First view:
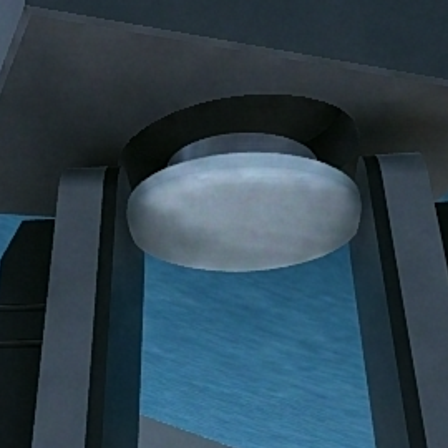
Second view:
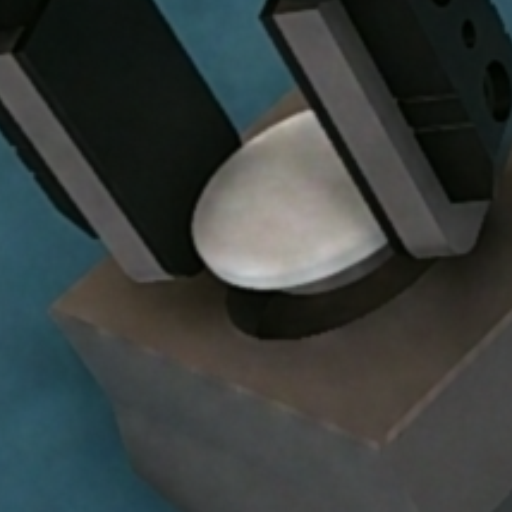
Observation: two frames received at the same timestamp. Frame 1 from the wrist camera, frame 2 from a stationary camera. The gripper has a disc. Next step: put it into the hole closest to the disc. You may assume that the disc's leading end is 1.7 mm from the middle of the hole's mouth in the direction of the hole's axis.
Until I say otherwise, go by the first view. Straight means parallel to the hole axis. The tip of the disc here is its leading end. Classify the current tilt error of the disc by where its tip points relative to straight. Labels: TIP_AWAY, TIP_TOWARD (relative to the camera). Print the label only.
TIP_AWAY
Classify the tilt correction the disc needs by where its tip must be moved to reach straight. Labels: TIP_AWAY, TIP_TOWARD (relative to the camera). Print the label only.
TIP_TOWARD
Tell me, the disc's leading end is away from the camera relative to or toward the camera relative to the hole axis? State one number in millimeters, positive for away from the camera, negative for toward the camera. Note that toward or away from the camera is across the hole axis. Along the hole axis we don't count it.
0.1
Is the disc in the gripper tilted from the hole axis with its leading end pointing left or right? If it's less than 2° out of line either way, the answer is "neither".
right
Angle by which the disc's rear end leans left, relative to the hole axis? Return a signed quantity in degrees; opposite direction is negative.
5
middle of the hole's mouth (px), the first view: (239,158)
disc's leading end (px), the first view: (241,170)
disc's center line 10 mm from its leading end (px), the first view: (245,243)
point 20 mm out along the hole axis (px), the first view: (261,309)
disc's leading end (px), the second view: (338,235)
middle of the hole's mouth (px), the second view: (345,246)
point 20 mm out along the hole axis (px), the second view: (261,109)
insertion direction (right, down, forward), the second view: [0.45, 0.73, 0.52]
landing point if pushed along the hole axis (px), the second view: (344,246)
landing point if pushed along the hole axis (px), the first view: (240,158)
